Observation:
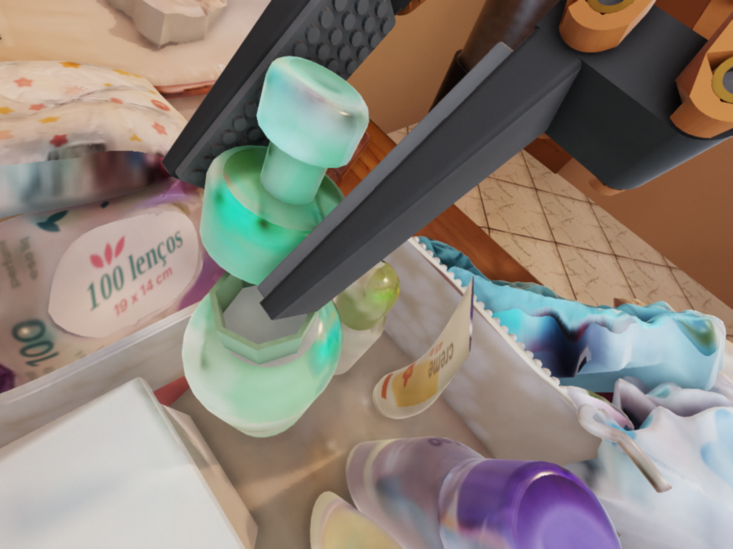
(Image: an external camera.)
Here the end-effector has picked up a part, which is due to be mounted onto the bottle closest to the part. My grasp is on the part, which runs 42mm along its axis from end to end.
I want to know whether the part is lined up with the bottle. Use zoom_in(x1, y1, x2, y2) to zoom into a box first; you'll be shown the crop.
zoom_in(40, 70, 460, 490)
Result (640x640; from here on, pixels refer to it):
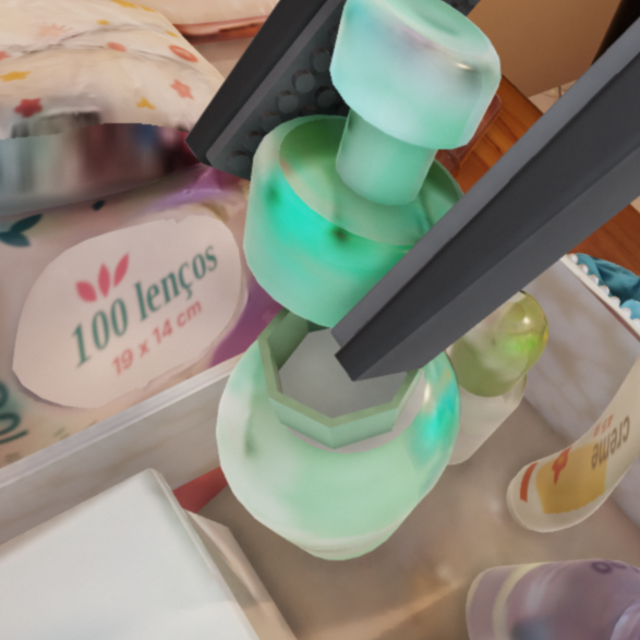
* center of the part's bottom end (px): (349, 256)
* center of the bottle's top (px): (344, 347)
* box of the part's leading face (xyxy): [243, 190, 436, 333]
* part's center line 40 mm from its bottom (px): (430, 36)
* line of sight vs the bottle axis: 25 degrees
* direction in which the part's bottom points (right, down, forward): [-0.46, 0.58, 0.67]
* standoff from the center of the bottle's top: 6 mm
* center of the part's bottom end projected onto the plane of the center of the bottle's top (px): (349, 273)

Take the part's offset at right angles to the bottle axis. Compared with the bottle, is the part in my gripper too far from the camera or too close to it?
It's too far from the camera.

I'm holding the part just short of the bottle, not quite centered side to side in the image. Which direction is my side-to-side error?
Rightward.

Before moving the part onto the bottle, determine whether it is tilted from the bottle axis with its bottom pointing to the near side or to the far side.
near side

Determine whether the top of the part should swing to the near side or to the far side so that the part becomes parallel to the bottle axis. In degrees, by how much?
near side, 7 degrees

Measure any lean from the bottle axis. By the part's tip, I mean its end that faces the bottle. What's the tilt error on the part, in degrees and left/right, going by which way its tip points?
14° left

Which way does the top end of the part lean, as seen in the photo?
Right
